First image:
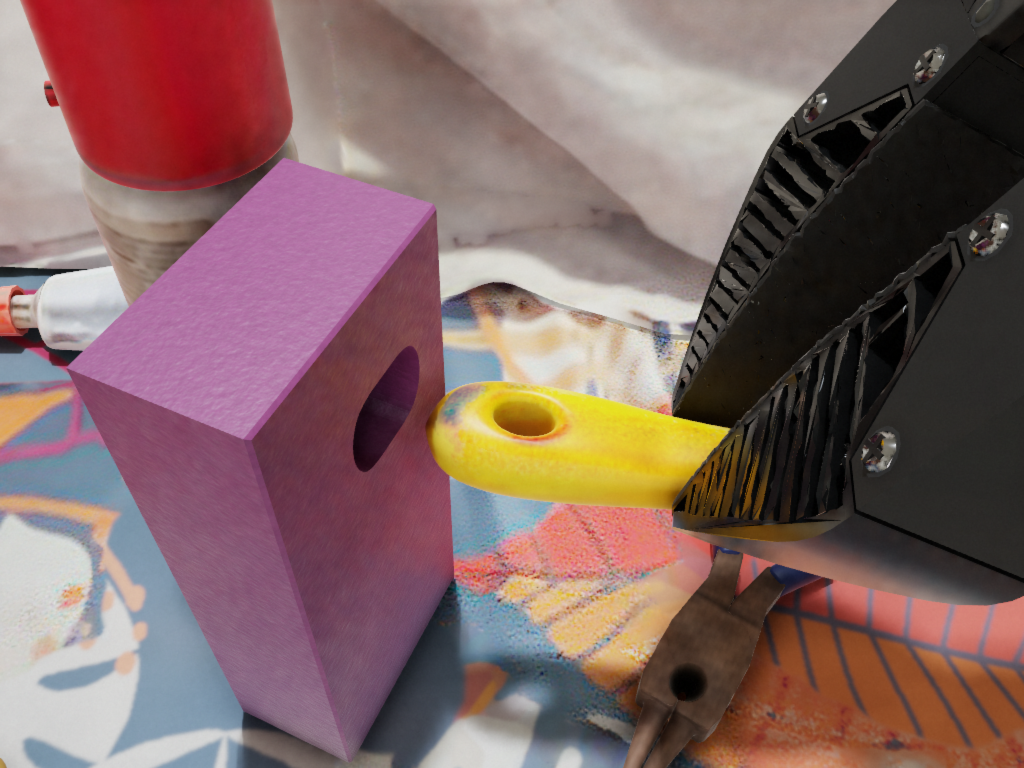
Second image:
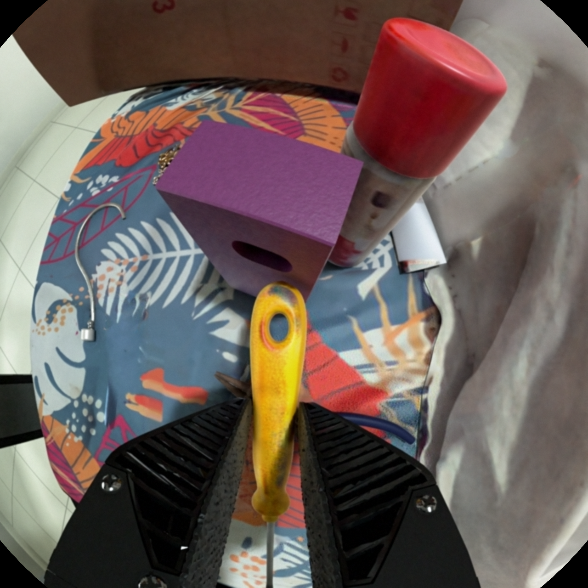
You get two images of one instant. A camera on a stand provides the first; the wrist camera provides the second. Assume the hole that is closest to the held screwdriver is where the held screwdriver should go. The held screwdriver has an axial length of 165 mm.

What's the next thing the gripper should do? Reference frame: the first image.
Tilt the held screwdriver's back end 12 deg down in the image and 14 deg towards the camera, pivoting on its leading end. Shift the held screwdriver 13.7 mm towards the camera. Then push it straight in.
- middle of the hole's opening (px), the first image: (388, 408)
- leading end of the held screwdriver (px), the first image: (425, 425)
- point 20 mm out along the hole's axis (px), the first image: (506, 453)
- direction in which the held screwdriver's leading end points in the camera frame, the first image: [-0.99, -0.15, -0.01]
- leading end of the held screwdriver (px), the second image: (281, 280)
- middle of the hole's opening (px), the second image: (261, 257)
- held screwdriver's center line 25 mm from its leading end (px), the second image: (277, 352)
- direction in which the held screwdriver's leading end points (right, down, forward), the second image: [0.05, -0.99, 0.12]
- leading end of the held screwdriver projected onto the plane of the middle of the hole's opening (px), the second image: (283, 275)
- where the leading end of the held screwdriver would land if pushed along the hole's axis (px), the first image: (414, 421)
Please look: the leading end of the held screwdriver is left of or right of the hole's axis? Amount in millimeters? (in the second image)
9.0 mm right
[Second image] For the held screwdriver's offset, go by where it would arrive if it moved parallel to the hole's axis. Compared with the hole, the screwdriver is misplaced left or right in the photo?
Right
